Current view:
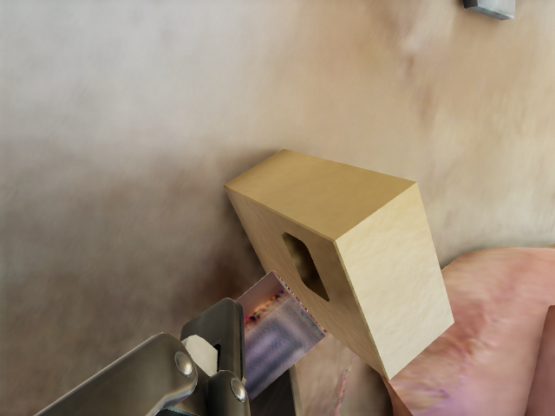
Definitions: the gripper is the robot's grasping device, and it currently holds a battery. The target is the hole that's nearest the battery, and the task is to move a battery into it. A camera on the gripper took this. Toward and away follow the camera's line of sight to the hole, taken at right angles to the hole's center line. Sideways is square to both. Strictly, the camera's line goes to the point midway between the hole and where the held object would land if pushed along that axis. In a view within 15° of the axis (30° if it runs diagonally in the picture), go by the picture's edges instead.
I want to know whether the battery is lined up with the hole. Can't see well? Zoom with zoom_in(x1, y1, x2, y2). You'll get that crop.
zoom_in(200, 170, 420, 390)
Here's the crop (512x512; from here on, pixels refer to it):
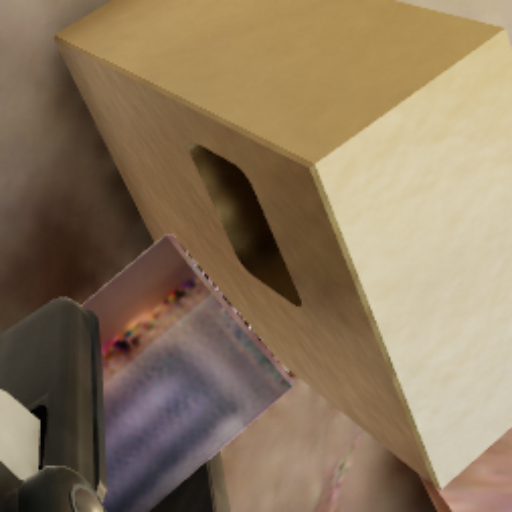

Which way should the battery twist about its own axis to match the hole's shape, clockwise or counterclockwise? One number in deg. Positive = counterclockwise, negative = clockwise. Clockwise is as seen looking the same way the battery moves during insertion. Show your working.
Across its leading end, its midline runs from (183, 249) to (277, 360)
Matched to the hole, that would run from (185, 251) to (276, 358)
So it's rolled about 3° counterclockwise
Answer: -3

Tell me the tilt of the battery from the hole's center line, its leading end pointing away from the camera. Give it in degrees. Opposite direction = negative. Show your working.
If it were straight, the battery would be seen about 76° from end-on
It's seen about 91° from end-on
Its rear end leans 91 - 76 = 15° away from the camera, so its leading end points toward the camera
Answer: -15

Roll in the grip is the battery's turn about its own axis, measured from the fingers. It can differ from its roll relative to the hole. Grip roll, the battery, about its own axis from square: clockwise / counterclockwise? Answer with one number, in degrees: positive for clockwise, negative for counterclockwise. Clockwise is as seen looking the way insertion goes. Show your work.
Across its leading end, its midline runs from (183, 249) to (277, 360)
Square in the fingers, that would run from (181, 246) to (280, 363)
So it's rolled about 4° clockwise
Answer: +4

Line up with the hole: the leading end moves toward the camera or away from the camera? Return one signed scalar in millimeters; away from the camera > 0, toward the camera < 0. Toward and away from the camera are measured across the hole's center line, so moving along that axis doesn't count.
+0.9

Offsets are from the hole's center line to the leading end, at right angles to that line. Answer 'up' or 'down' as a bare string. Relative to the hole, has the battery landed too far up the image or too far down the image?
down

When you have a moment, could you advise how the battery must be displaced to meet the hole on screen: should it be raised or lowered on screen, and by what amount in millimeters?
Raised, 8.9 mm

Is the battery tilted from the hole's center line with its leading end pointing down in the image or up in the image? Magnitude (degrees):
up, 4°

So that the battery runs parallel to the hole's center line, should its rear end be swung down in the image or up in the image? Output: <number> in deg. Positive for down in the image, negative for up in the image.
-4

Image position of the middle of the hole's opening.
(243, 223)

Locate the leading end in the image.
(232, 307)

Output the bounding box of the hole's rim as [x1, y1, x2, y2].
[181, 134, 306, 313]

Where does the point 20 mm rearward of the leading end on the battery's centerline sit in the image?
(126, 397)

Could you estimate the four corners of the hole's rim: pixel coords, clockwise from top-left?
(181, 134), (245, 170), (306, 313), (241, 268)

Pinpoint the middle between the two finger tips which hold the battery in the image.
(89, 402)

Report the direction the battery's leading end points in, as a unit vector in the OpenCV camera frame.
[0.77, -0.64, 0.08]

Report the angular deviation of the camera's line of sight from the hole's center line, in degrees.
73°

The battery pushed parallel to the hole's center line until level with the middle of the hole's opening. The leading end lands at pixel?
(280, 271)

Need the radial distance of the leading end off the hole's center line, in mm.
9.0 mm
